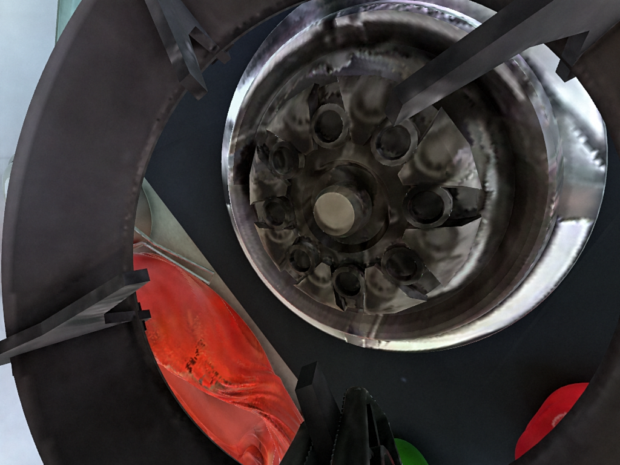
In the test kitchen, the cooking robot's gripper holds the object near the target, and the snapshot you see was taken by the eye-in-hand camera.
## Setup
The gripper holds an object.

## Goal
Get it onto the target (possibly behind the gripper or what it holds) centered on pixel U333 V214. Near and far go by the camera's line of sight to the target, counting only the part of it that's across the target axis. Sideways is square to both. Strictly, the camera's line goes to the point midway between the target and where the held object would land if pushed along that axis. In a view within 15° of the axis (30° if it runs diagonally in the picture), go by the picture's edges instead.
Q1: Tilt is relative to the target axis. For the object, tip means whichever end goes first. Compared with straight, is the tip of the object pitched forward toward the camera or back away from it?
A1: The tip is pitched back away from the camera.
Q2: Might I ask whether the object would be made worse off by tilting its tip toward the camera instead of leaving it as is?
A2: No
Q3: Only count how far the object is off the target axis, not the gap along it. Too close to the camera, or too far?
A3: Too close.
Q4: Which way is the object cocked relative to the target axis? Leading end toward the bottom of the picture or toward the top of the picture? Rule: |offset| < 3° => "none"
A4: Down
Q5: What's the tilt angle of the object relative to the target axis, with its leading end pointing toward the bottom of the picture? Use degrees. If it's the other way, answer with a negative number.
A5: 17
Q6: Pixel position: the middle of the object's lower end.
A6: [304, 226]
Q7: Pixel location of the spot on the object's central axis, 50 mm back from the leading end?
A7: [230, 204]
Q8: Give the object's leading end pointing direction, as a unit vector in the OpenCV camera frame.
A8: [0.38, 0.10, 0.92]
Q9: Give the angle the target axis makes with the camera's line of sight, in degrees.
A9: 28°
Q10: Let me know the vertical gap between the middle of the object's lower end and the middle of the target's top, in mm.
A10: 40.5 mm
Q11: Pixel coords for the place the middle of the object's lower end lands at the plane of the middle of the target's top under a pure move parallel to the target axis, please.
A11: [339, 207]
